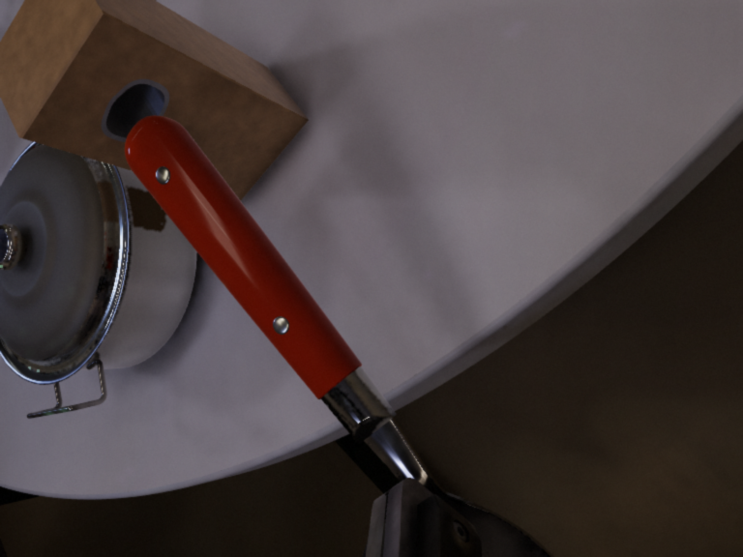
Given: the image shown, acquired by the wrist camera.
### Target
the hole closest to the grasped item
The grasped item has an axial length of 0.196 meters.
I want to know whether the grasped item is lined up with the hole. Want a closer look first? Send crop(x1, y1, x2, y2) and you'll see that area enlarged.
crop(0, 0, 350, 350)
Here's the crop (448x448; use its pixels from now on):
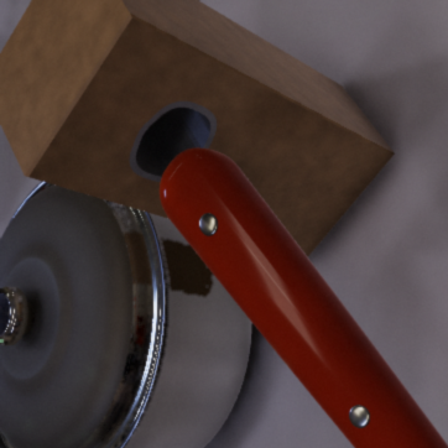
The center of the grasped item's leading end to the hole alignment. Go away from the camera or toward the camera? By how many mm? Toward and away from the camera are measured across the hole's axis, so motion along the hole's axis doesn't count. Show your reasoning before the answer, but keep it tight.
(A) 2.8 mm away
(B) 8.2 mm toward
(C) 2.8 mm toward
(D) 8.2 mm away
Leading end at [178, 160], hole at [173, 143]
Gap along the axis ≈ 14.3 mm
Pushed straight in, it lands at [153, 119]
Its miss has a component of 30.2 px toward the camera
Scale that way ≈ 3.67 px/mm
Offset = 30.2 / 3.67 = 8.2 mm
Answer: D
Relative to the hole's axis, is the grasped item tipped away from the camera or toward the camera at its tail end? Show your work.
If it were straight, the grasped item would be seen about 43° from end-on
It's seen about 59° from end-on
Its tail end leans 59 - 43 = 16° away from the camera, so its leading end points toward the camera
Answer: Away
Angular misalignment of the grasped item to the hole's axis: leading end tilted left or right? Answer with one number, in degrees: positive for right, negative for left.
-7
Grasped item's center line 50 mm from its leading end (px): [321, 341]
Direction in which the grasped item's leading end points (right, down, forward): [-0.63, -0.77, 0.13]
